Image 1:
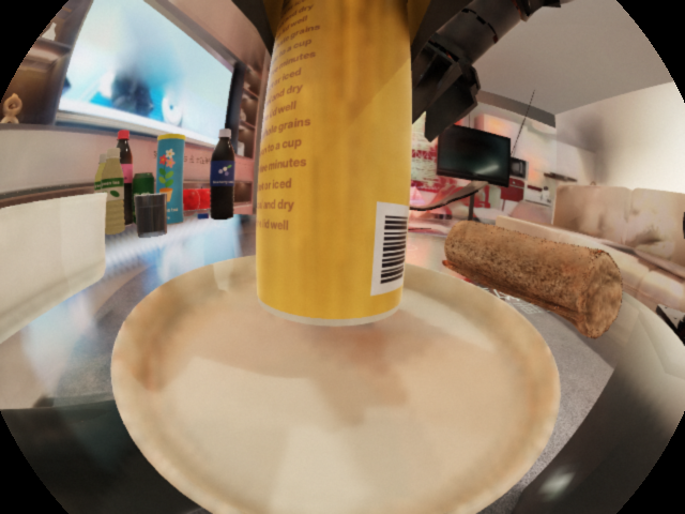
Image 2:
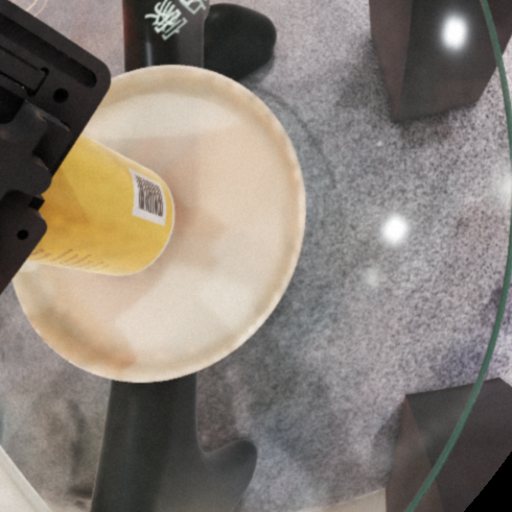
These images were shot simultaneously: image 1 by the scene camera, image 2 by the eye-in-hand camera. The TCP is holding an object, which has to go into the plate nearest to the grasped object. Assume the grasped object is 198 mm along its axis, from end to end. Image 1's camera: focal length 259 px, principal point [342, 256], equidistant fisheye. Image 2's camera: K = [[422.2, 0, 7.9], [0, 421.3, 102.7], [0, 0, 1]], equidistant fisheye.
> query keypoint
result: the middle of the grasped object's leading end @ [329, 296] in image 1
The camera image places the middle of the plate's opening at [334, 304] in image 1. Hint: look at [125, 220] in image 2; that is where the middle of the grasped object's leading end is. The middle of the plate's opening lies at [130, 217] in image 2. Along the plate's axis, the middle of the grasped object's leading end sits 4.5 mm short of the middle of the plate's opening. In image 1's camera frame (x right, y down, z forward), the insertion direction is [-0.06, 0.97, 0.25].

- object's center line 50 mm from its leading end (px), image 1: [334, 185]
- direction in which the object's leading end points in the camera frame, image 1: [-0.05, 0.98, 0.17]
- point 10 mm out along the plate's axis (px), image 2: [122, 215]
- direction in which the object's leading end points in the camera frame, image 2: [0.74, 0.38, 0.55]
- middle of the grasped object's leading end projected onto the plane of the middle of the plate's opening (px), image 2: [129, 221]
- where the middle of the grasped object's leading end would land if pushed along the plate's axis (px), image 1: [328, 305]
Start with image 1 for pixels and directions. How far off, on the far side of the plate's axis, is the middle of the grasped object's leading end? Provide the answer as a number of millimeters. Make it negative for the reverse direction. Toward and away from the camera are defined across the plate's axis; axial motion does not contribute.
-0.8
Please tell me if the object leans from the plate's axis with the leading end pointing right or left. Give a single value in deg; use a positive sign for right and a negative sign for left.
0.4
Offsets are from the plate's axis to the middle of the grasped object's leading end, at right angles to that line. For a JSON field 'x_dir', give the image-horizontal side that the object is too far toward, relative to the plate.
left
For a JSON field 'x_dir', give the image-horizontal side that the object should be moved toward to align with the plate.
right
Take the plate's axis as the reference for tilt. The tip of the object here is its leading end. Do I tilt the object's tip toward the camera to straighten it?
No.
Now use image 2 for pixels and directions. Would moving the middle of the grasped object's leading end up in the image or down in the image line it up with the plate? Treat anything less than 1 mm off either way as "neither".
up
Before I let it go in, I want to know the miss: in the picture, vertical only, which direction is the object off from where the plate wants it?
Down
